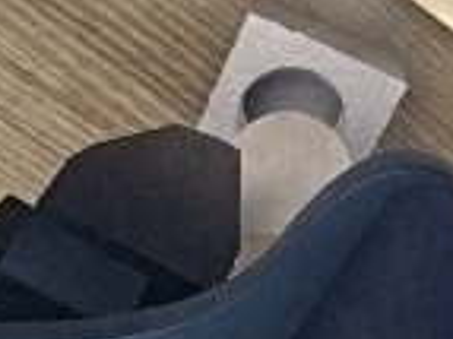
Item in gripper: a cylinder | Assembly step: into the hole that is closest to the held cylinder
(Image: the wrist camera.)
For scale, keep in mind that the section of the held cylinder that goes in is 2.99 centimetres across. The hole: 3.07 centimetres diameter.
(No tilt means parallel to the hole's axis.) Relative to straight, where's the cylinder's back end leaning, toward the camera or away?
It's leaning toward the camera.
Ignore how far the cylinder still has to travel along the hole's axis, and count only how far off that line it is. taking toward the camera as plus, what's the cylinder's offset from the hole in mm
-3 mm
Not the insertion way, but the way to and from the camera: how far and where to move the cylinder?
3 mm closer to the camera
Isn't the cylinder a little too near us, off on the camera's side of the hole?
No
